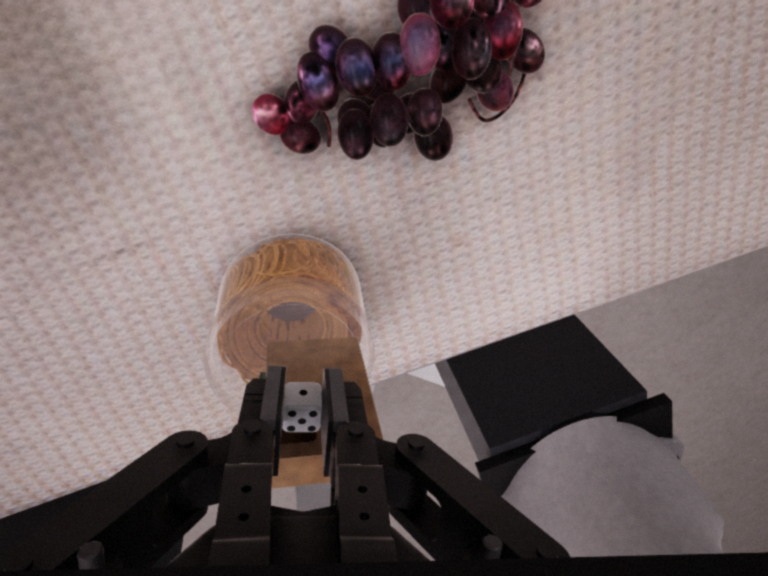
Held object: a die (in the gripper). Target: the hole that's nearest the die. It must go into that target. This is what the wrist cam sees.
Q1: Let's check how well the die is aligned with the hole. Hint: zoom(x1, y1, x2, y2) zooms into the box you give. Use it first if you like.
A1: zoom(250, 370, 350, 470)
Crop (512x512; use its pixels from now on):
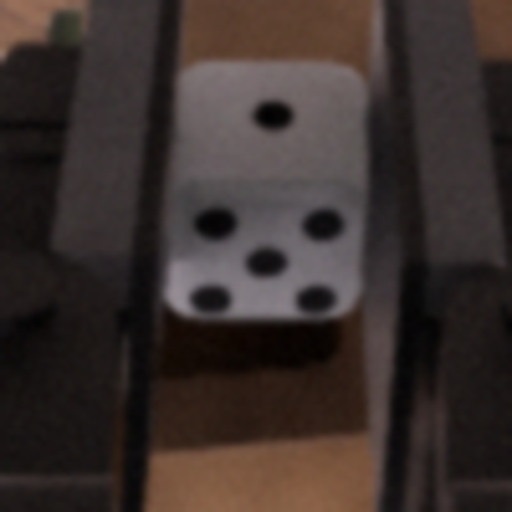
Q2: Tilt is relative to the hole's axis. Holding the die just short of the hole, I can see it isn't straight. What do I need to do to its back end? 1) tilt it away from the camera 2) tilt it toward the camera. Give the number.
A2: 1
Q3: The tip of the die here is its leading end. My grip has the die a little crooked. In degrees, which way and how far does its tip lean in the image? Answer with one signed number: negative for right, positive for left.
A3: 4.1°
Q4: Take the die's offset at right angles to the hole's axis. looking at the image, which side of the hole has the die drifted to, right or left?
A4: right
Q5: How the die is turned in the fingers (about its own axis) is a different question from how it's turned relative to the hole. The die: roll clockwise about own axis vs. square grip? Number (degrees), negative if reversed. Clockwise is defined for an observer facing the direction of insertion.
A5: -0.9
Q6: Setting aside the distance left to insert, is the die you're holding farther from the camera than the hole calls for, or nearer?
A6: Nearer
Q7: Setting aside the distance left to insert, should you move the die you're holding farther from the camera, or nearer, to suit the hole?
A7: Farther
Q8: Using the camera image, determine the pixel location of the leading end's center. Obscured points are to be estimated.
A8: [261, 260]
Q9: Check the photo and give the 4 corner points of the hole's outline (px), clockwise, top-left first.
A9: [137, 239], [332, 223], [347, 362], [139, 381]
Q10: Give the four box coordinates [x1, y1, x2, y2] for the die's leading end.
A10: [164, 192, 356, 332]
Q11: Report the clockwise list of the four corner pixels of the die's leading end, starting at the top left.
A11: [171, 192], [352, 194], [356, 332], [164, 331]
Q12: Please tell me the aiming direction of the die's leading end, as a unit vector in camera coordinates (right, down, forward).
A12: [-0.14, 0.84, 0.52]
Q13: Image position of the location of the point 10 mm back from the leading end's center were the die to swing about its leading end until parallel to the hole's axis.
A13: [259, 161]
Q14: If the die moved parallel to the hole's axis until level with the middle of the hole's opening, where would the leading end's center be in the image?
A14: [263, 325]
